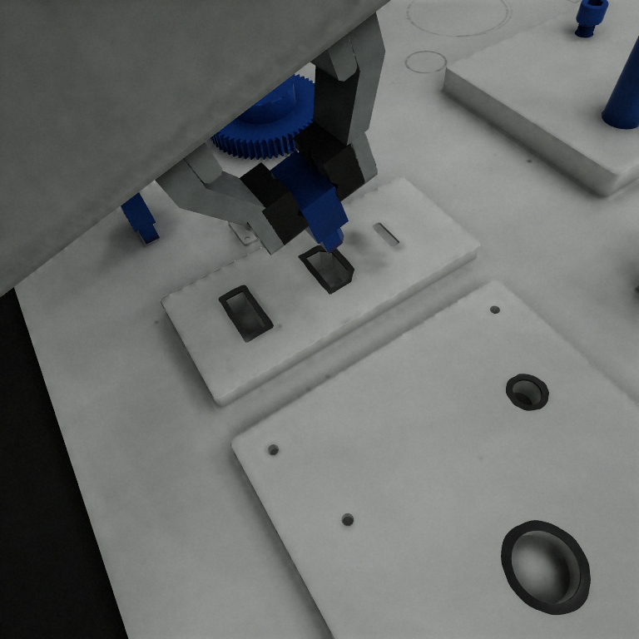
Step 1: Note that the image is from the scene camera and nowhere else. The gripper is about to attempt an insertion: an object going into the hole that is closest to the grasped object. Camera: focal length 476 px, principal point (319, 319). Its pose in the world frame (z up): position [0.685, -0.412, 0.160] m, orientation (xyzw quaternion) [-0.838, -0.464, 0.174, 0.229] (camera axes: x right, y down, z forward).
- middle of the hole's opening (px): (328, 266)
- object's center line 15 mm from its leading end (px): (311, 205)
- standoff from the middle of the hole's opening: 23 mm
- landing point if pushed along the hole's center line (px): (328, 274)
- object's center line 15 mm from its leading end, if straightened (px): (321, 199)
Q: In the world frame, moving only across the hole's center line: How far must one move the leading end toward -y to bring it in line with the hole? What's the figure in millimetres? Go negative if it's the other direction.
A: -2
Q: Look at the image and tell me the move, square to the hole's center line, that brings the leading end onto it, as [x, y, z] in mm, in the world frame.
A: [-3.4, 2.1, 0.0]
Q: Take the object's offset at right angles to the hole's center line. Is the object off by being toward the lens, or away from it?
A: Toward the lens, 4 mm.
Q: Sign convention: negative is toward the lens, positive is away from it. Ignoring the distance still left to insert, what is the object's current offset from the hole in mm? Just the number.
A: -4
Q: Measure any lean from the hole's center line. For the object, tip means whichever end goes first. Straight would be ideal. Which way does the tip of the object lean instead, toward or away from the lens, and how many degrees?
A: Away from the lens, 6.3°
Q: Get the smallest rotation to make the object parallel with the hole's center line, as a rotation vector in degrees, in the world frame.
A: [-14, 0, 0]
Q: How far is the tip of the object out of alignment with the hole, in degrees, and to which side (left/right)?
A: 13.1 degrees, right
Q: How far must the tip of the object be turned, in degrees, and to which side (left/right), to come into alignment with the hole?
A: 13.1 degrees, left
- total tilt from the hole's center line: 14.5°
